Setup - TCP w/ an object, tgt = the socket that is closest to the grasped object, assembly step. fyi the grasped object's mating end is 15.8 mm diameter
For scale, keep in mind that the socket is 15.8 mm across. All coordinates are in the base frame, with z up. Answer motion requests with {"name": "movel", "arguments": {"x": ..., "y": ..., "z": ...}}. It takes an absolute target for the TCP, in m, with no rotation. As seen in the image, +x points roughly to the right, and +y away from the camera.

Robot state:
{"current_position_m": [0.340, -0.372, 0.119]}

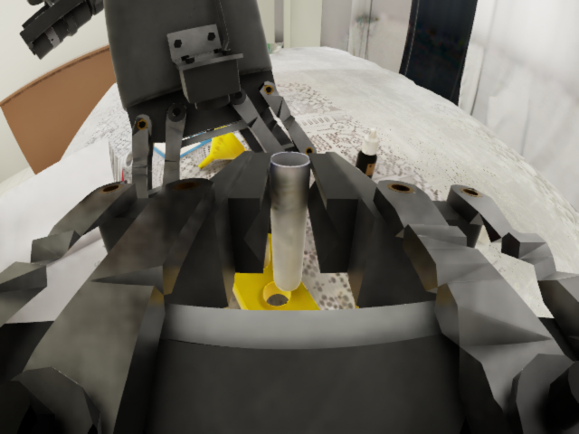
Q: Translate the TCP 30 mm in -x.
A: {"name": "movel", "arguments": {"x": 0.310, "y": -0.372, "z": 0.119}}
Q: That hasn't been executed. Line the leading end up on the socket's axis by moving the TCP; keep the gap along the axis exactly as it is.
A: {"name": "movel", "arguments": {"x": 0.334, "y": -0.375, "z": 0.119}}
